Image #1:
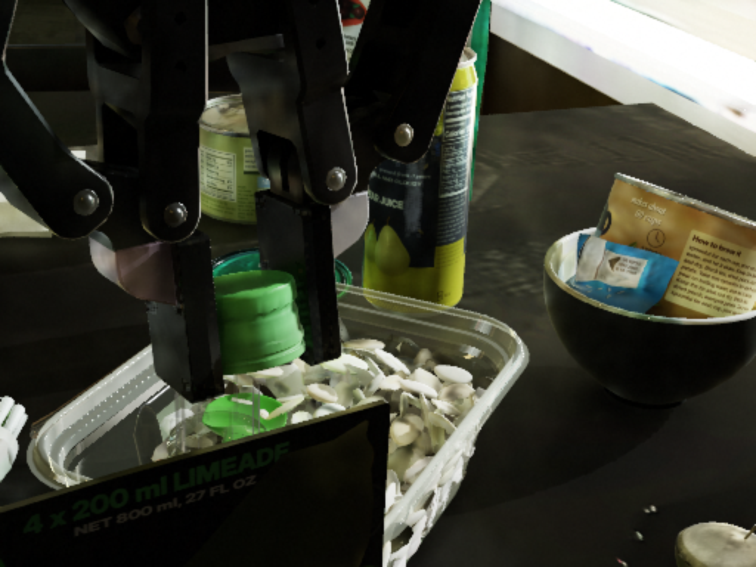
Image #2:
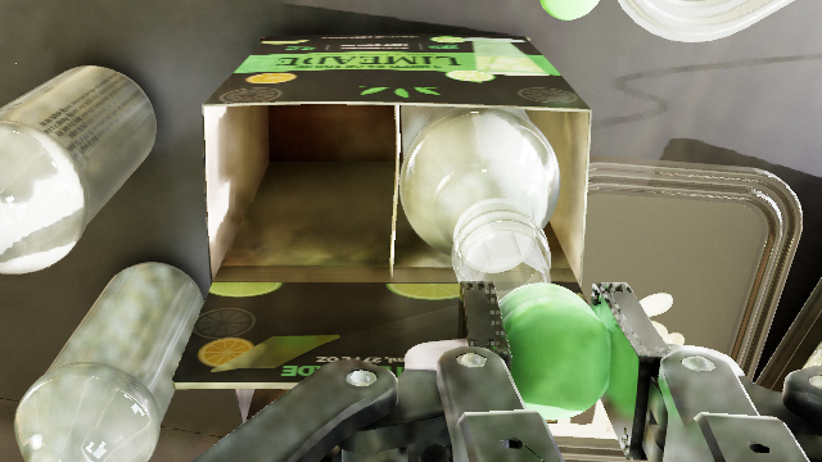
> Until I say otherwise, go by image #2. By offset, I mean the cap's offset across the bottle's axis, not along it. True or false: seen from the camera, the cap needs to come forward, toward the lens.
True

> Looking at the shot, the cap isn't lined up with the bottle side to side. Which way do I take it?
Left

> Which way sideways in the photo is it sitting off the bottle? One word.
right

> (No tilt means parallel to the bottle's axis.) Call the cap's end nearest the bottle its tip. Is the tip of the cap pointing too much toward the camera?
No

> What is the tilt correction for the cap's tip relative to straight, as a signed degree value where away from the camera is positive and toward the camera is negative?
-15°

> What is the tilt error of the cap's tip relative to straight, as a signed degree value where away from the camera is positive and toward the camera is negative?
+15°
